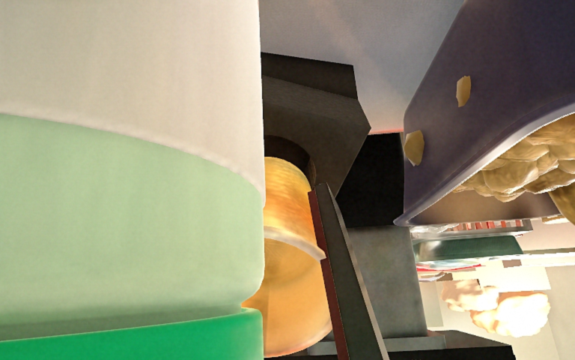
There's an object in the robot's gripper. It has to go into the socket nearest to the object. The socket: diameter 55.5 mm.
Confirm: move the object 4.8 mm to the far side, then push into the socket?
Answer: No. That move goes the wrong way. Tilt the object's rear end 4.1° right and 11.5° to the far side, pivoting on its leading end. Shift the object 4.8 mm to the near side. Then slide it straight in.

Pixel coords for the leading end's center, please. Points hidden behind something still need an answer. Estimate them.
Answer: (268, 194)

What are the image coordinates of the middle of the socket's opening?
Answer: (264, 178)

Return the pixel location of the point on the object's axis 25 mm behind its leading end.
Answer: (264, 222)

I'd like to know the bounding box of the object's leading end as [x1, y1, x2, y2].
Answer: [225, 155, 310, 229]

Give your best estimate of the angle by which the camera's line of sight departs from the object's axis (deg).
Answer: 31.2

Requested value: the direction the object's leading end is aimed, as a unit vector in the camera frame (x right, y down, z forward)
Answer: [0.01, -0.47, 0.88]

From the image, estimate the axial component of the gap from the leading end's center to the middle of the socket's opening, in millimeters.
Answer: 7.3

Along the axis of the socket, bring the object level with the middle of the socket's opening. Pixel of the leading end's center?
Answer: (268, 185)

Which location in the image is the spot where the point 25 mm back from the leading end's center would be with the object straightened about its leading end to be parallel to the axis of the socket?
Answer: (268, 230)
